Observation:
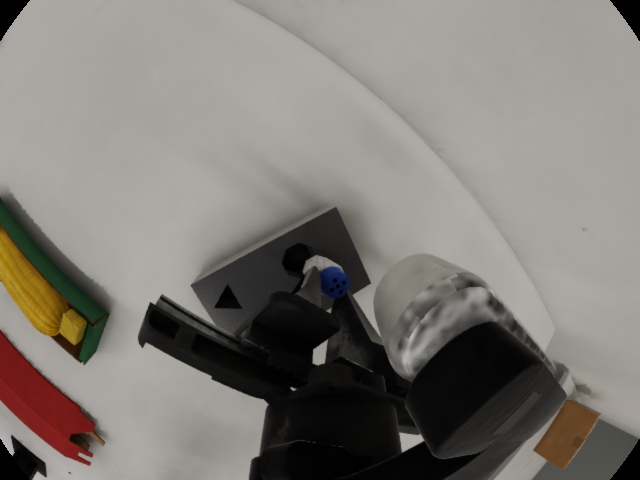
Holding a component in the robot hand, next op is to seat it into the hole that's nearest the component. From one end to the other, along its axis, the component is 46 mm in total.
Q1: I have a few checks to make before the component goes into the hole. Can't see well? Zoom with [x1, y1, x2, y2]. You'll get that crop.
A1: [240, 210, 360, 330]
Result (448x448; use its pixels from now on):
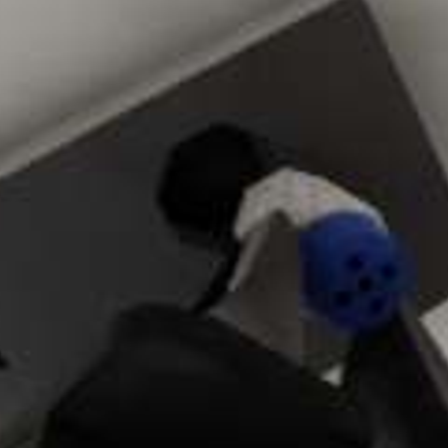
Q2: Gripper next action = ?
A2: Tilt the component's rear end 2° left and 2° up in the image, pivoting on its leading end. Move the component 11.7 mm left and 5.7 mm up in the image. Then guide it straight in.
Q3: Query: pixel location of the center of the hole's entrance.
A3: [223, 190]
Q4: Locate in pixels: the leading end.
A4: [286, 221]
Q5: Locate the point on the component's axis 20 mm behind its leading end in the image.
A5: [316, 245]
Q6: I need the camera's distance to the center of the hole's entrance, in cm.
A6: 21.1 cm
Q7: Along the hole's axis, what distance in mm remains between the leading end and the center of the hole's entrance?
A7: Hard to tell from this far: probably 3 to 25 mm. A closer look would help.
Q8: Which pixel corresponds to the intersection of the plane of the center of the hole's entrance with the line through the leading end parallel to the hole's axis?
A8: [276, 213]
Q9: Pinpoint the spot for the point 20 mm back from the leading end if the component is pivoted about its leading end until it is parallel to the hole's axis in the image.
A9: [312, 241]
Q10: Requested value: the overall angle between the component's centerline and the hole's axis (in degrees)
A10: 3
